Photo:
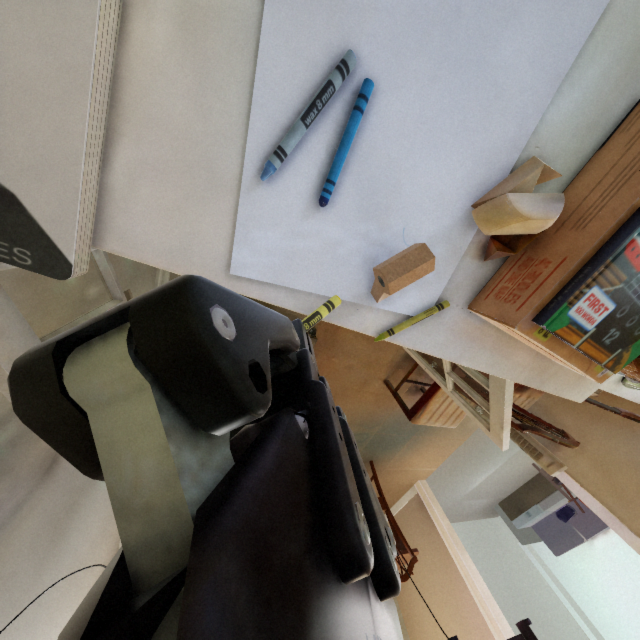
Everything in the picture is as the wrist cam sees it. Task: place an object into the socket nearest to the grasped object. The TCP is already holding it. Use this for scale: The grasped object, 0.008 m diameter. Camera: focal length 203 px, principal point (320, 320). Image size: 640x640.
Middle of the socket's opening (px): (381, 281)
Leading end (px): (337, 299)
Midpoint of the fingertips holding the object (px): (290, 335)
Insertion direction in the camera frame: [0.87, -0.49, -0.06]
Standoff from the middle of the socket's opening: 36.2 mm
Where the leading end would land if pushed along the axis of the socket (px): (380, 274)
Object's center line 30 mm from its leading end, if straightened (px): (302, 319)
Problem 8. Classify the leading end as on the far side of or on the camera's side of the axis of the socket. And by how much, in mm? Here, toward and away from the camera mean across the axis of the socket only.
Can't tell exactly from this view: somewhere between 10.0 mm to the camera's side and 1.0 mm to the far side. A closer look or another angle would help.
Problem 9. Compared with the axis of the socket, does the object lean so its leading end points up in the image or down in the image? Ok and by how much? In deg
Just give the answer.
Up, 8°
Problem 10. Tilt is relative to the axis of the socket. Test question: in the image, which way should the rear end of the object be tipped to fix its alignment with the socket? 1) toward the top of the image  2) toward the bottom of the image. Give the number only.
1
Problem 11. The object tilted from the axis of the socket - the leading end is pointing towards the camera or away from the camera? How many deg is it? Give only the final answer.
Away, 27°
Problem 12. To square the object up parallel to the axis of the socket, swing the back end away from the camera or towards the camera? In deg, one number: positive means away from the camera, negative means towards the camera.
+27
